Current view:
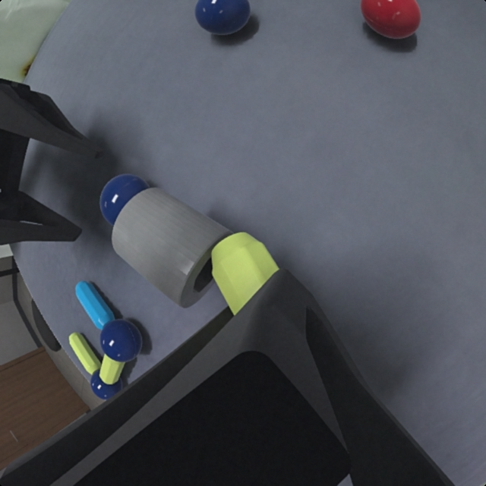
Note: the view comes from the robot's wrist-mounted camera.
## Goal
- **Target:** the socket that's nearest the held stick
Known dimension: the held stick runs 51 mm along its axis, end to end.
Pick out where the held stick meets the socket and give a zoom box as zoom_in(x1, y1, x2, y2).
zoom_in(110, 150, 340, 380)
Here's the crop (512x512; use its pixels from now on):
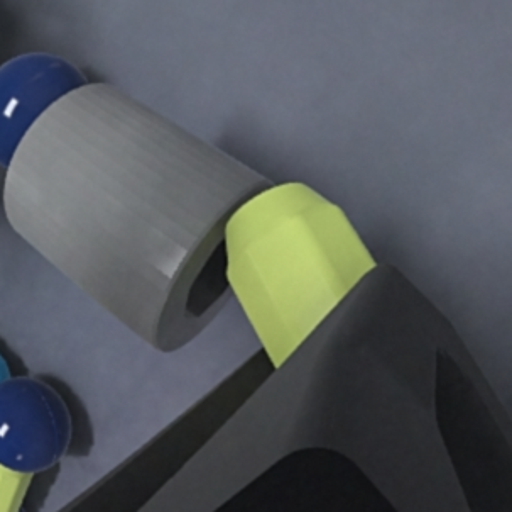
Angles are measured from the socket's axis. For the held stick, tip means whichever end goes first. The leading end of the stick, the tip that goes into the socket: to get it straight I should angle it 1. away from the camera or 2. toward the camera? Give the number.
2
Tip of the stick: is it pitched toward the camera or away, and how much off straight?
Away, 6.9°
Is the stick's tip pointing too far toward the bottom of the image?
No
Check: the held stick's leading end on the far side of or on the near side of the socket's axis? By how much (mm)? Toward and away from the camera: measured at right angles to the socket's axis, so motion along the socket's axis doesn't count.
11 mm to the near side
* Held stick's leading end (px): (266, 210)
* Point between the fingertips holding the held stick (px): (351, 337)
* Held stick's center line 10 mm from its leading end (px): (300, 268)
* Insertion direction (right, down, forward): [-0.83, -0.51, 0.23]
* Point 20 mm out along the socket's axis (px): (321, 337)
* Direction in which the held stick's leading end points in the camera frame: [-0.48, -0.80, 0.36]
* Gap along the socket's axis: 4 mm
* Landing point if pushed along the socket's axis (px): (245, 197)
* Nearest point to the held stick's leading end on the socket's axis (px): (239, 283)
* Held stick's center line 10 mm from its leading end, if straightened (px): (324, 246)
